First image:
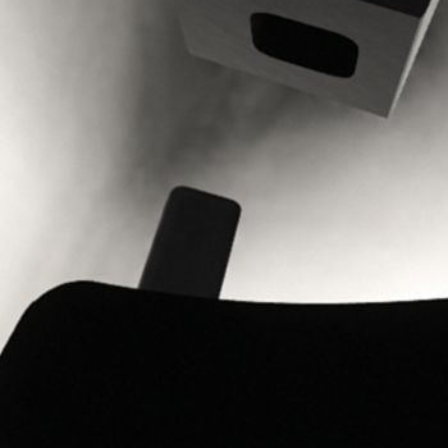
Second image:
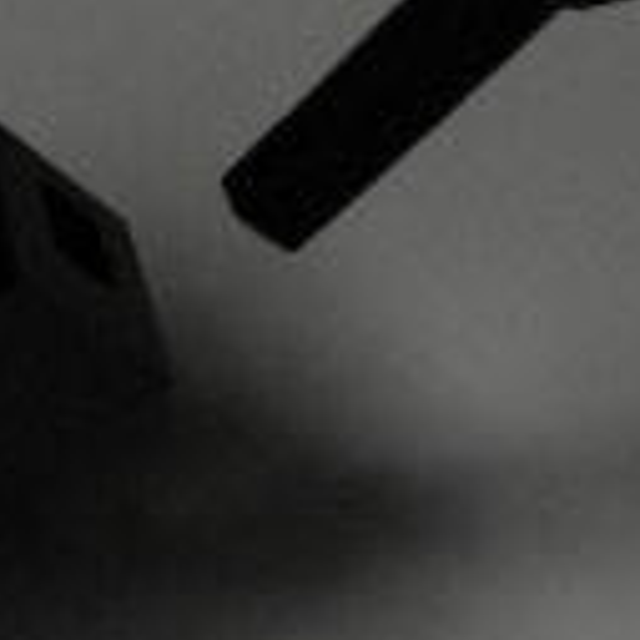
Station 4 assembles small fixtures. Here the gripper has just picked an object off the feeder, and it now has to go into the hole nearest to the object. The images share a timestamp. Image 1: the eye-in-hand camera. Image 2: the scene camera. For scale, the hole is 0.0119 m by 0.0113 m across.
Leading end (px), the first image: (203, 202)
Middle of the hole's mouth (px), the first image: (303, 46)
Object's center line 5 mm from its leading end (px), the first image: (191, 243)
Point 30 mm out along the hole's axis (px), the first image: (189, 320)
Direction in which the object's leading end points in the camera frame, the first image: [0.29, -0.95, 0.11]
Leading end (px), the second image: (253, 221)
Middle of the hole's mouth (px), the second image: (78, 235)
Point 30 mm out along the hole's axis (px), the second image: (301, 84)
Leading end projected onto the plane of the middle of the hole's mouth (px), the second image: (131, 299)
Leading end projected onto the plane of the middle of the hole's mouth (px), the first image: (260, 62)

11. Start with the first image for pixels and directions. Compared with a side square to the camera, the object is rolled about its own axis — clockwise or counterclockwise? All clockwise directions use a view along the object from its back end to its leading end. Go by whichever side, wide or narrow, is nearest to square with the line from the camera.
Clockwise

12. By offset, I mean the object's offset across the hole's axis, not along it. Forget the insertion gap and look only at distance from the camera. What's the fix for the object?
Move it toward the camera.

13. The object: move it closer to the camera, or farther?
Closer

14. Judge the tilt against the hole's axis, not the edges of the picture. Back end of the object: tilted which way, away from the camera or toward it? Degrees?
Toward the camera, 7.5°

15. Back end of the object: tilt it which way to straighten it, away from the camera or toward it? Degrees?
Away from the camera, 7.5°

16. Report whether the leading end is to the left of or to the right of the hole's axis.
Left

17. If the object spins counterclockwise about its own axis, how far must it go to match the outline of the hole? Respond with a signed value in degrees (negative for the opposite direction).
12.7

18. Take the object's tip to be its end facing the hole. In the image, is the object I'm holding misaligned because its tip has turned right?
No

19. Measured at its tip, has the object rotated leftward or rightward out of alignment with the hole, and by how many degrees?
Leftward, 5.9°

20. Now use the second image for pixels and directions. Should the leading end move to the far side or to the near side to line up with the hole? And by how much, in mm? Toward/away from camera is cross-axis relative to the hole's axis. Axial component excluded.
Near side, 3 mm
